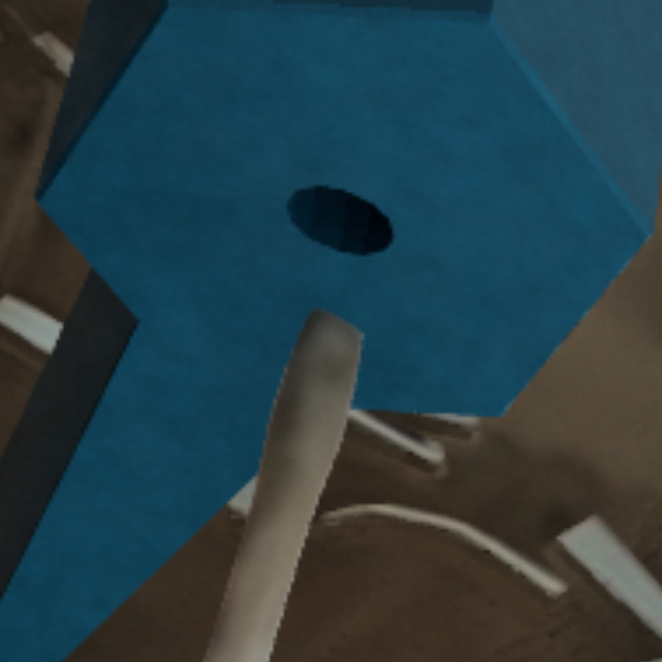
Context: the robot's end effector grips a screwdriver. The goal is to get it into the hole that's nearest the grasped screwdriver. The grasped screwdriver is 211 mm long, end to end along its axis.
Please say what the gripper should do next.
Swing the screwdriver's tail end 3.3° to the right and 8.7° further from the camera, pivoting on its leading end. Shift the screwdriver 0.11 cm to the left and 0.46 cm further from the camera. Then slide it straight in.
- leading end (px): [337, 320]
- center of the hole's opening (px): [340, 220]
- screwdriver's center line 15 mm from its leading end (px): [296, 460]
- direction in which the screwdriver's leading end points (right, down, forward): [0.14, -0.55, 0.82]
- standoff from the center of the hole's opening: 1.40 cm
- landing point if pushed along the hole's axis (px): [365, 174]
